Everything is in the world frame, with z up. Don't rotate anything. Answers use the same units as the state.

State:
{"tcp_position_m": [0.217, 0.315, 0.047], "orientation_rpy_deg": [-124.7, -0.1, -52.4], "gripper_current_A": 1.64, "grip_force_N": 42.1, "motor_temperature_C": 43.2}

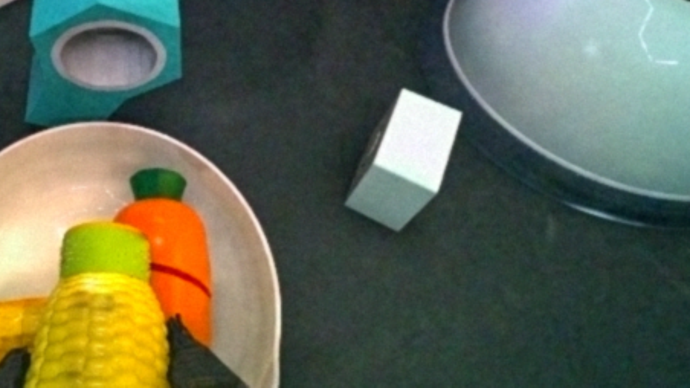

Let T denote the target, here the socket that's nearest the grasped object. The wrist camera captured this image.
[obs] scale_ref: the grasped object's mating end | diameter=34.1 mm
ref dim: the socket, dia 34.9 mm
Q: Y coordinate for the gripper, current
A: 0.315

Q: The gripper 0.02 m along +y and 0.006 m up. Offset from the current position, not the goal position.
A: [0.000, 0.020, 0.006]
